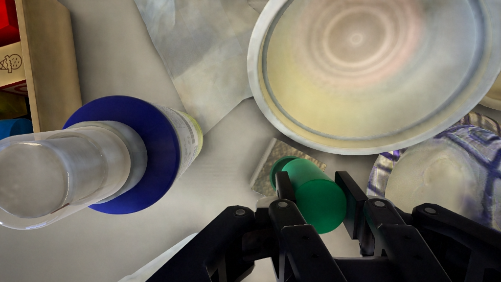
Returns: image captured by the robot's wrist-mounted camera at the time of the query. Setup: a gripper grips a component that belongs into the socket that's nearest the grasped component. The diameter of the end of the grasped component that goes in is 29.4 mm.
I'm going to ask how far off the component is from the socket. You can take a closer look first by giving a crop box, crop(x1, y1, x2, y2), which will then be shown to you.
crop(250, 120, 360, 230)
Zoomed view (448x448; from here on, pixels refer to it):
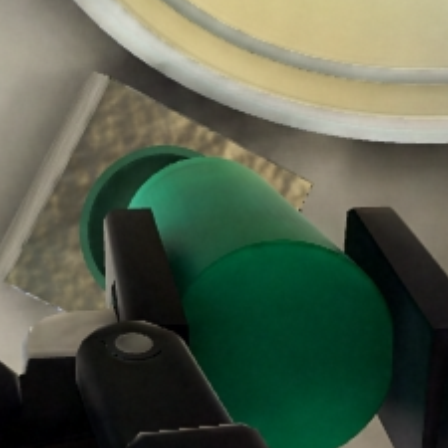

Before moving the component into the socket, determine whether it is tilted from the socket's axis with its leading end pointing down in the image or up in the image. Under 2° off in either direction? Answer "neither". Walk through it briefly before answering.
Leading end at (204, 237)
50 mm back along its center line: (266, 331)
If it were straight, that would be at (302, 308)
The difference has a component of 22.4 px down in the image
At about 7.37 px/mm, that's 22.4 / 7.37 = 3.0 mm
Its back end leans asin(3.0 / 50) = 3° that way, so its leading end points up in the image
Answer: Up

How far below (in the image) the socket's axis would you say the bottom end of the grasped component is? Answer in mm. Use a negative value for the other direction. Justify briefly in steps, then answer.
Leading end at (204, 237), socket at (163, 229)
Gap along the axis ≈ 33.0 mm
Pushed straight in, it lands at (162, 207)
Its miss has a component of 22.1 px up in the image
Scale that way ≈ 4.83 px/mm
Offset = 22.1 / 4.83 = 4.6 mm
Answer: -4.6

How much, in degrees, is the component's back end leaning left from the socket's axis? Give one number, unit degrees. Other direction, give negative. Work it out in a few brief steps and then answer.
Leading end at (204, 237)
50 mm back along its center line: (266, 331)
If it were straight, that would be at (302, 308)
The difference has a component of 35.1 px left
At about 7.28 px/mm, that's 35.1 / 7.28 = 4.8 mm
Its back end leans asin(4.8 / 50) = 6° that way, so its leading end points right
Answer: 6

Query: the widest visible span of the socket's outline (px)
153 px

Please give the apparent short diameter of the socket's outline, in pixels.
148 px

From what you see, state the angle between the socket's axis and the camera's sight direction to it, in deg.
17°

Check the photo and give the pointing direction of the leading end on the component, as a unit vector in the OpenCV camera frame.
[0.01, -0.12, 0.99]
